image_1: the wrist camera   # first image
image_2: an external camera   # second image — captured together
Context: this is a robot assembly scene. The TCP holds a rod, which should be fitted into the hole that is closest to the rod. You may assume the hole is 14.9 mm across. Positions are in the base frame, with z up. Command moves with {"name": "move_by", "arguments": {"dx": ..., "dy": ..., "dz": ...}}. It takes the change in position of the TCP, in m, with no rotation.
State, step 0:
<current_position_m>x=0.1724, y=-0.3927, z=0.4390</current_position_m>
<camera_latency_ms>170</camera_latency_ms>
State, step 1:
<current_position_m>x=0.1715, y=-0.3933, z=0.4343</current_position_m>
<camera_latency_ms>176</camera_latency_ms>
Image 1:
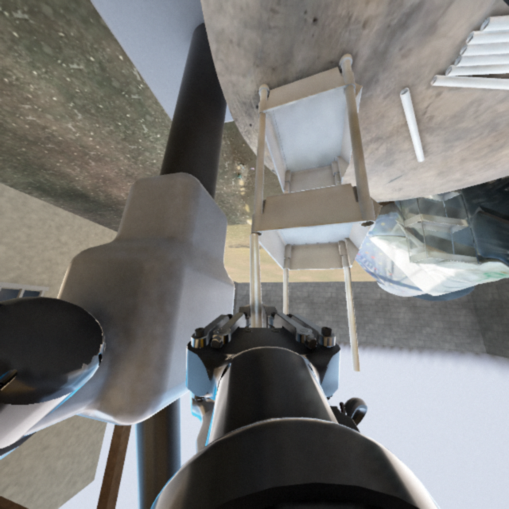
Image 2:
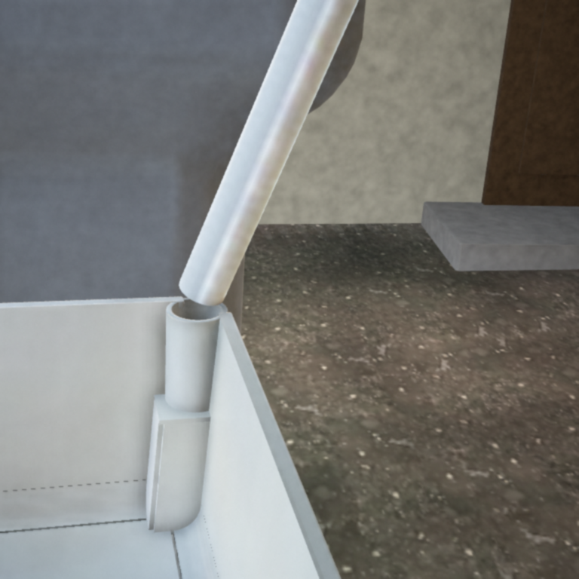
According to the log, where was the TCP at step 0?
x=0.1724, y=-0.3927, z=0.4390
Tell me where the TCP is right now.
x=0.1715, y=-0.3933, z=0.4343
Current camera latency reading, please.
176 ms
